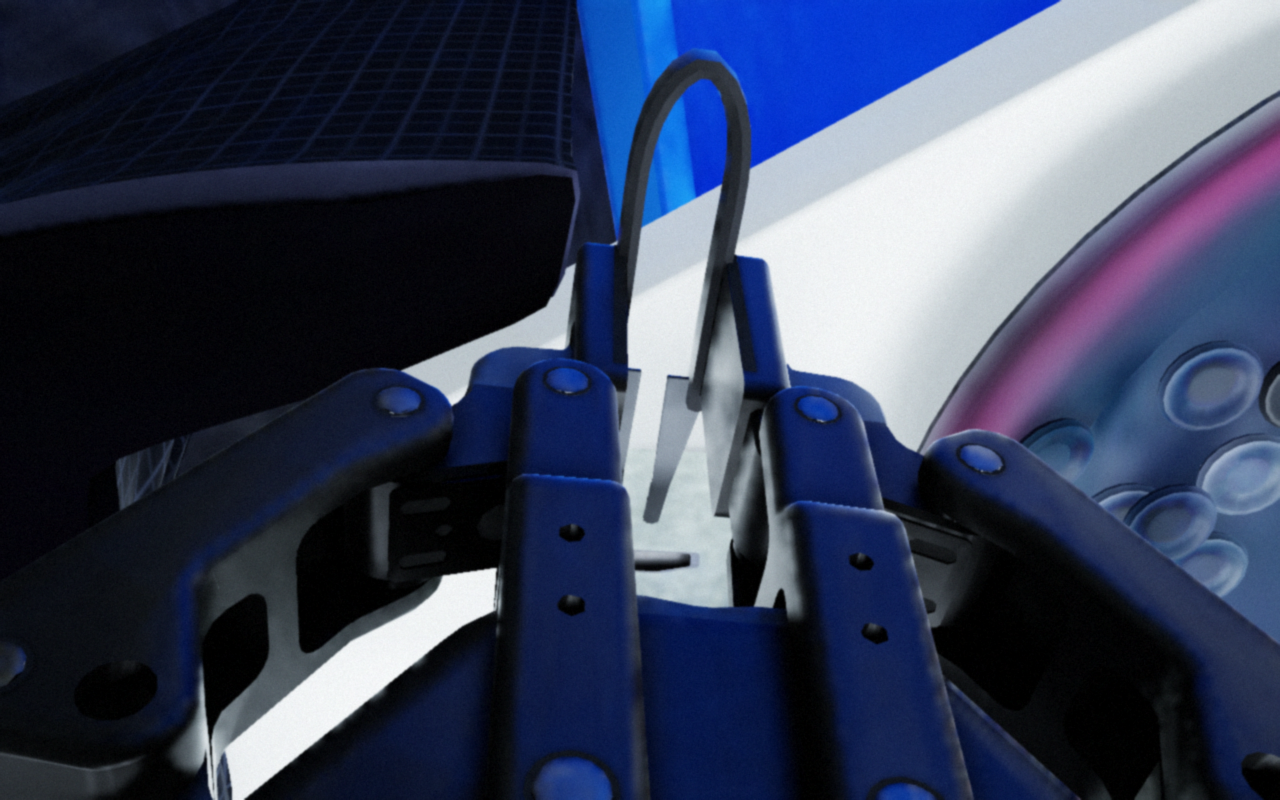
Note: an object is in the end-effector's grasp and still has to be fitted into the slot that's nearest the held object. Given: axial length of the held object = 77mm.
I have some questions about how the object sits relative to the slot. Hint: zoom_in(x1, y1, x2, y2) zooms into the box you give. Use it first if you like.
zoom_in(470, 280, 890, 700)
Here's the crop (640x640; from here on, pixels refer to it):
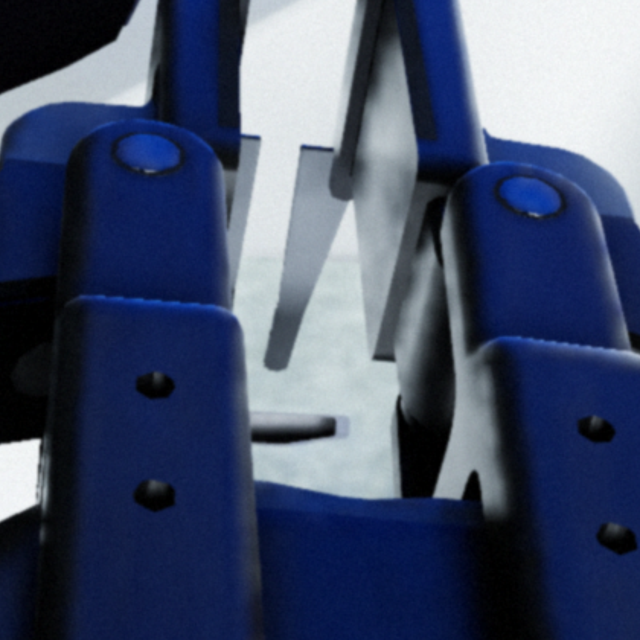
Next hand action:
Swing the object's rear end 7 degrees to the left and 3 degrees nearer to the camera, pivoting on its leading end. Move the object 2 mm to the right. Then push it straight in.
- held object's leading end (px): (244, 364)
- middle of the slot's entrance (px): (261, 428)
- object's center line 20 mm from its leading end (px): (270, 208)
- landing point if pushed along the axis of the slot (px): (244, 436)
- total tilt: 8 degrees
